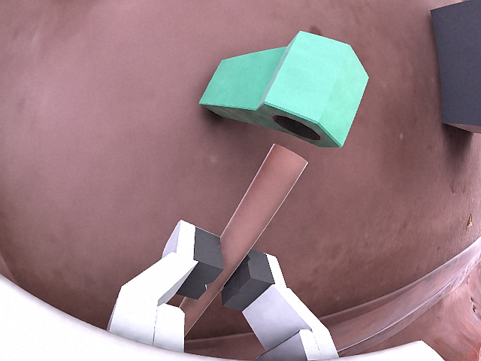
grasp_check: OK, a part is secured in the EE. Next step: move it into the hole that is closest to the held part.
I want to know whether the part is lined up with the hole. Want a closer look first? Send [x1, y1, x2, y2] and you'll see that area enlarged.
[170, 60, 400, 290]
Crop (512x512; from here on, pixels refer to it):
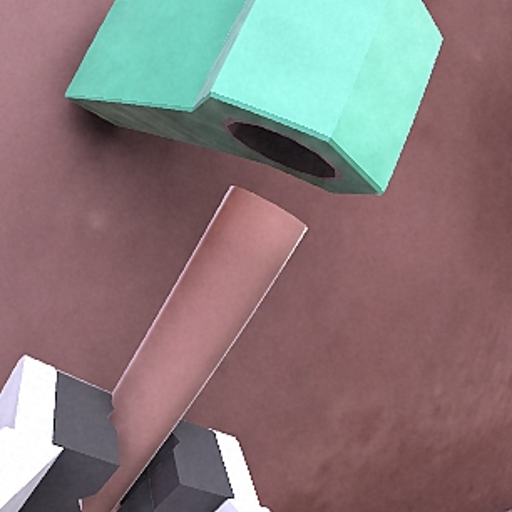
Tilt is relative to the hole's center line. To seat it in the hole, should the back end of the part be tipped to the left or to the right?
right
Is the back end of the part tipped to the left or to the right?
left
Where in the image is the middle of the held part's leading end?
x=269, y=207
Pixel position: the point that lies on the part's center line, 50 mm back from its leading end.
x=100, y=494
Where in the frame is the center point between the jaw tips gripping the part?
x=111, y=421
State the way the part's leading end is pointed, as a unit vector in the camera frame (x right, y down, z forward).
[0.48, -0.87, -0.11]
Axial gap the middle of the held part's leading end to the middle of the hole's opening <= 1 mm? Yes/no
No
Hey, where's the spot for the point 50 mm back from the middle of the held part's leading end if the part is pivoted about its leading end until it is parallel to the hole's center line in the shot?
x=116, y=505
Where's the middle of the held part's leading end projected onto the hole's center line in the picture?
x=256, y=203
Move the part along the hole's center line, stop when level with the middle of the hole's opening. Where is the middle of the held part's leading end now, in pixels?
x=294, y=152
